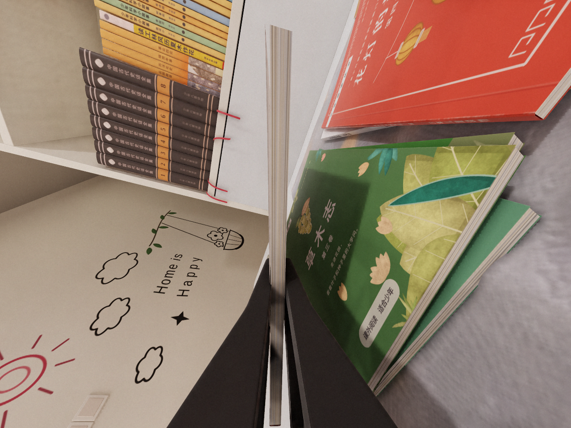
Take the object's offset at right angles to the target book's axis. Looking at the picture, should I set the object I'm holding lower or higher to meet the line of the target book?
lower

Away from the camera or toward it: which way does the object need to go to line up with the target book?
toward

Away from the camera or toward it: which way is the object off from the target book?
away

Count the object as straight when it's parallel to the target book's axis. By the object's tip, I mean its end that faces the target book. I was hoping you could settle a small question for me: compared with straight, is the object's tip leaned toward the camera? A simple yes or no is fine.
Yes

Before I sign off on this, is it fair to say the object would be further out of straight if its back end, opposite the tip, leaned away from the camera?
Yes

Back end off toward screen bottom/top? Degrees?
Toward screen bottom, 12.9°
